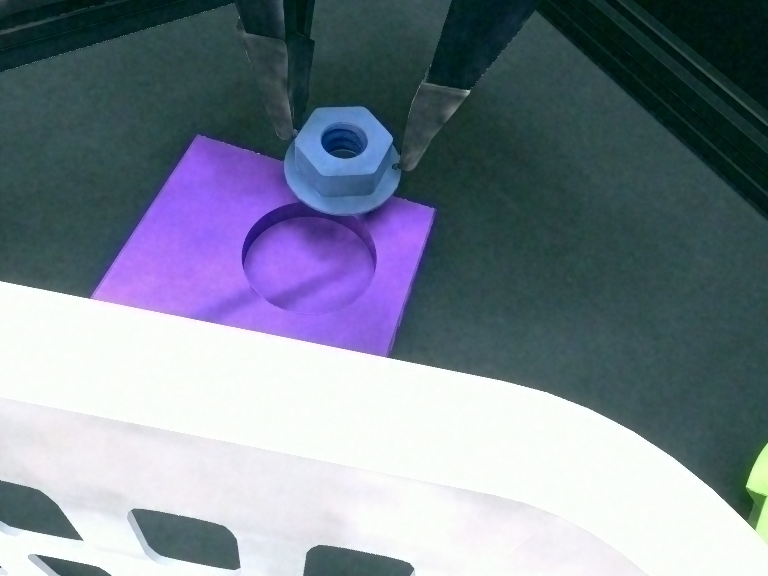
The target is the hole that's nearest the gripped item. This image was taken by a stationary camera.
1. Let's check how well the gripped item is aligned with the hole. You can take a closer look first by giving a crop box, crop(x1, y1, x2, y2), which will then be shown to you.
crop(140, 50, 460, 370)
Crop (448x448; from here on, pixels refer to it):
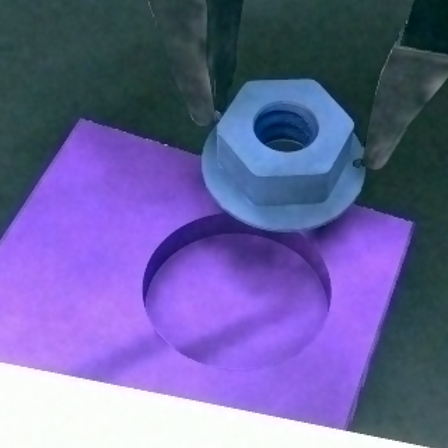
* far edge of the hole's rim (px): x=243, y=212
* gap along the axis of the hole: 12 mm
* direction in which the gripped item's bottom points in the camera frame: [-0.09, 0.46, 0.88]
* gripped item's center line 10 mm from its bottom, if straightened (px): x=287, y=132
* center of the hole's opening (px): x=238, y=286
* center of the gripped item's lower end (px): x=284, y=165
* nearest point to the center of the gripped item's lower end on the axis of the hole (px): x=238, y=251
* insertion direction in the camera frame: [-0.11, 0.51, 0.85]
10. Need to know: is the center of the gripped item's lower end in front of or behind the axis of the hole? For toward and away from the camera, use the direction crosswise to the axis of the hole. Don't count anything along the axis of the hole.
behind
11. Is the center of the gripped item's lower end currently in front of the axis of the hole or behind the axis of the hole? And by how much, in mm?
23 mm behind
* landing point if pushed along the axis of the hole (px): x=280, y=203
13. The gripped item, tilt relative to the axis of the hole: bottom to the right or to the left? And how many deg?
1 degree right
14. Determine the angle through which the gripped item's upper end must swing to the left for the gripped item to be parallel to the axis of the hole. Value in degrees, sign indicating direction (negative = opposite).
-1
